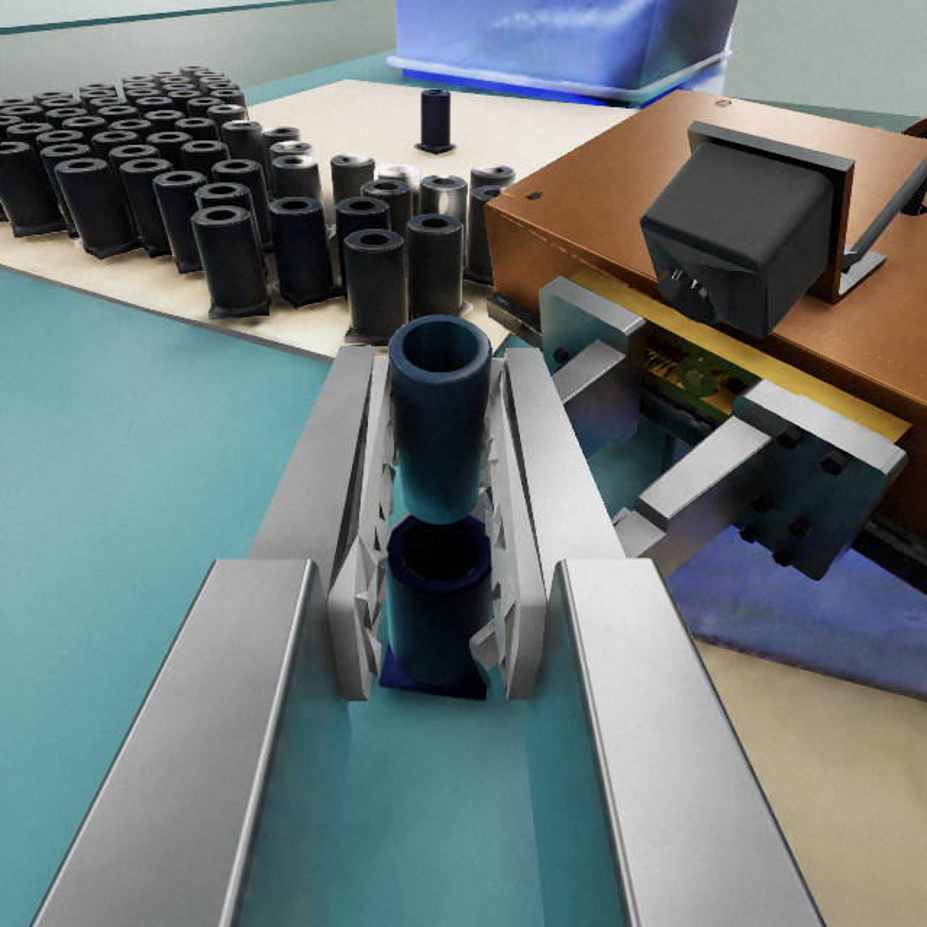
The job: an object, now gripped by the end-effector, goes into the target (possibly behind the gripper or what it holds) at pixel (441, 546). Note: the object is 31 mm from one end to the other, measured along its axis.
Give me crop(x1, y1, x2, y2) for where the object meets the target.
crop(220, 210, 650, 640)
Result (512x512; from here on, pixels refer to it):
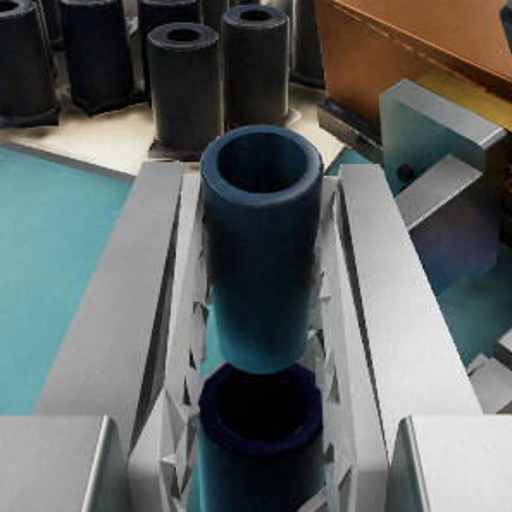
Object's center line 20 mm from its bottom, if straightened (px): (264, 215)
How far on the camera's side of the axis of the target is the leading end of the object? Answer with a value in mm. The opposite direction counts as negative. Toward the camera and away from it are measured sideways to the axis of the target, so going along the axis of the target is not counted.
-4
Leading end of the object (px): (262, 336)
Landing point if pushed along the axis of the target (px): (261, 378)
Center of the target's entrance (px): (263, 400)
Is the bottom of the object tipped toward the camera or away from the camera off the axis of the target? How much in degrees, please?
Away, 11°
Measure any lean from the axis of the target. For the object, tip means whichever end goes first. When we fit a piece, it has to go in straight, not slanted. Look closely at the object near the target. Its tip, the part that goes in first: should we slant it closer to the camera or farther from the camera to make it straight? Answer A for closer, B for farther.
A
